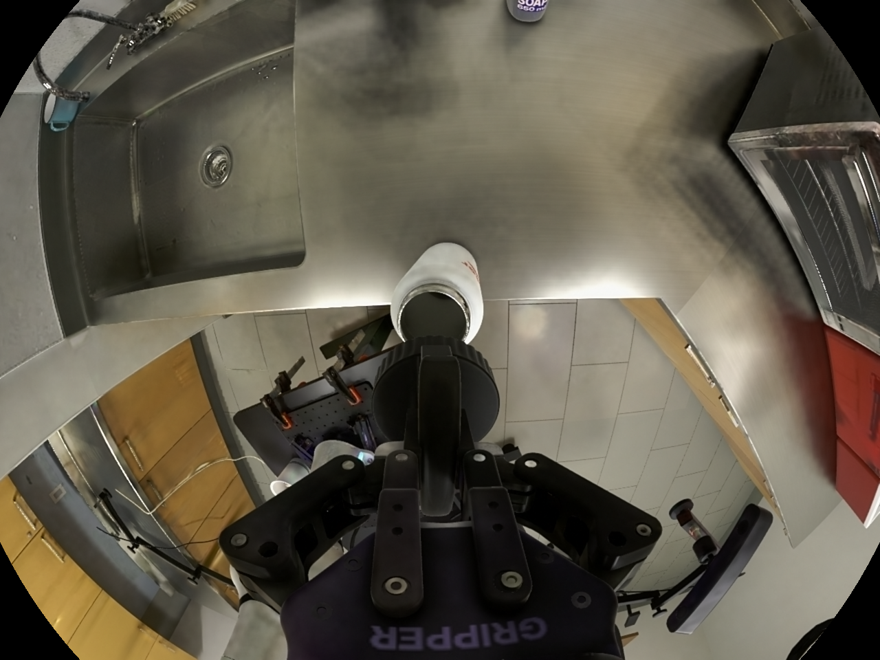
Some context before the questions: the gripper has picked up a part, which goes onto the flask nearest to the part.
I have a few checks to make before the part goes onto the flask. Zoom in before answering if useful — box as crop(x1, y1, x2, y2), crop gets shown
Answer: crop(320, 240, 600, 520)
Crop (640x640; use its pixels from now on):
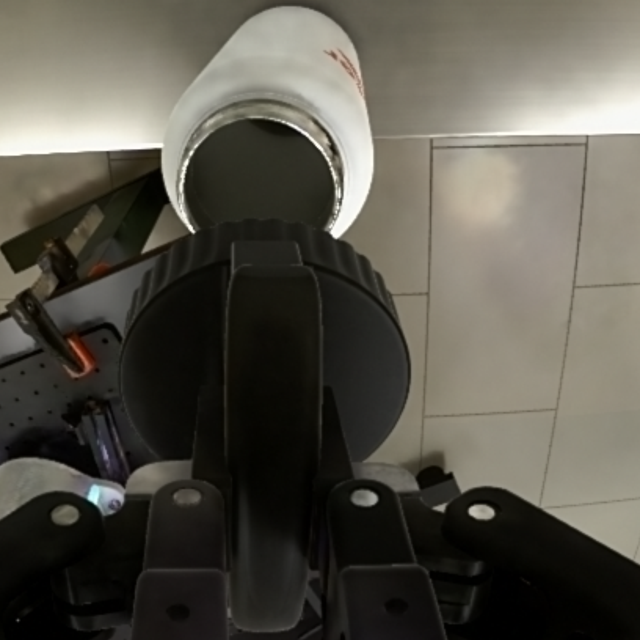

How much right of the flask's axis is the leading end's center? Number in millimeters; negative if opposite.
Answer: 11

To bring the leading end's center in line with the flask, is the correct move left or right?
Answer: Left
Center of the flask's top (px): (258, 193)
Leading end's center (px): (262, 339)
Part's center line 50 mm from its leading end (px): (263, 471)
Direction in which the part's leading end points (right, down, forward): [-0.02, -0.38, 0.93]
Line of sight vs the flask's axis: 21°
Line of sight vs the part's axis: 32°
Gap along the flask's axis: 102 mm
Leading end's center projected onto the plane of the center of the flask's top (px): (286, 198)
